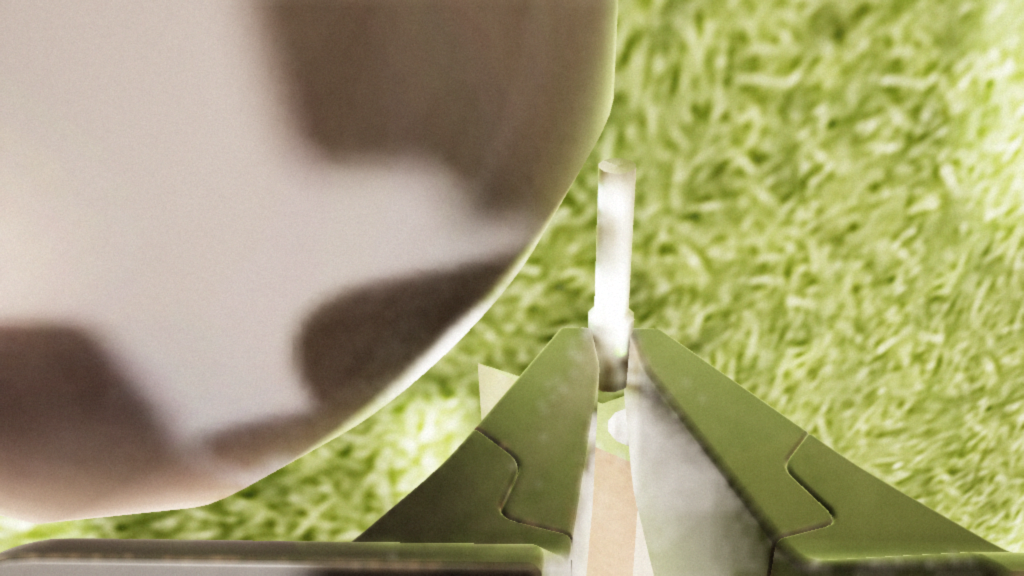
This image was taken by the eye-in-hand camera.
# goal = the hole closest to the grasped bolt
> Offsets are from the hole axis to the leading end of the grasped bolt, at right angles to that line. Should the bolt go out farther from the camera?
Yes

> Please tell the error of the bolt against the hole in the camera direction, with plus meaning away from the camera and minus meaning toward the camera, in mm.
-3.6 mm

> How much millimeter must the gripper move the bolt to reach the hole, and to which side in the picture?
4.4 mm to the right

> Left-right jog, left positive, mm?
-4.4 mm
